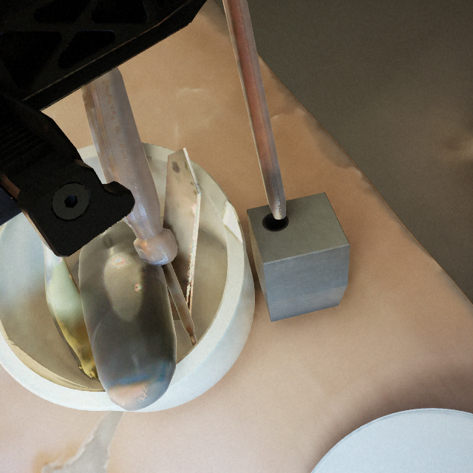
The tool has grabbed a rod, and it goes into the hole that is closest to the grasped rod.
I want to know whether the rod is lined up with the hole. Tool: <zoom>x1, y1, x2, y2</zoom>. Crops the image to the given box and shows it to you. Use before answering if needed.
<zoom>240, 150, 340, 250</zoom>
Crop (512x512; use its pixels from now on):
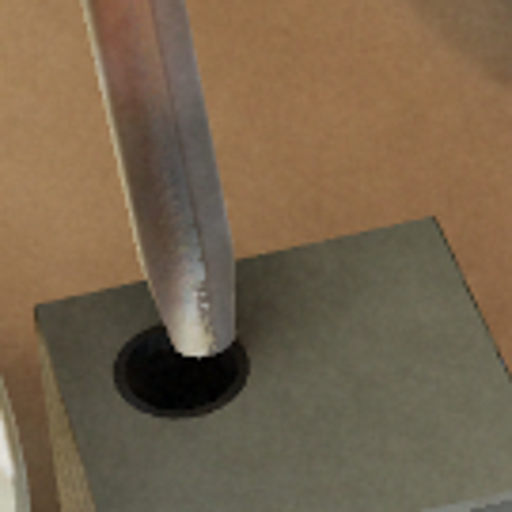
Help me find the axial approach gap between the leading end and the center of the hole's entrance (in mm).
2.4 mm
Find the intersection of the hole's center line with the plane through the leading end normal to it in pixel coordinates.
(179, 347)
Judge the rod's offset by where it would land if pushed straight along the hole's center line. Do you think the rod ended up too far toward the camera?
No
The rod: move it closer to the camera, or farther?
Closer
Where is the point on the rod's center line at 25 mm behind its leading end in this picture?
(145, 56)
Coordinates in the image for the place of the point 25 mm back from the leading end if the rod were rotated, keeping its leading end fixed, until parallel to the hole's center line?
(183, 79)
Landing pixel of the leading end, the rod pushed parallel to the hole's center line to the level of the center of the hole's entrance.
(205, 358)
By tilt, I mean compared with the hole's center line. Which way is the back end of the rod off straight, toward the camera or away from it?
Away from the camera, by 7°.
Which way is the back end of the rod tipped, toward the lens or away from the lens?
Away from the lens
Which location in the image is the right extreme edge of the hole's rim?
(237, 364)
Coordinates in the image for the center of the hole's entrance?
(180, 369)
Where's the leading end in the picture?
(204, 336)
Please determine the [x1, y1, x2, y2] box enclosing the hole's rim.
[124, 328, 237, 410]
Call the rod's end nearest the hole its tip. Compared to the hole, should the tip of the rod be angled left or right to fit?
Left.
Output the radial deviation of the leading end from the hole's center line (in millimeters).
2.1 mm
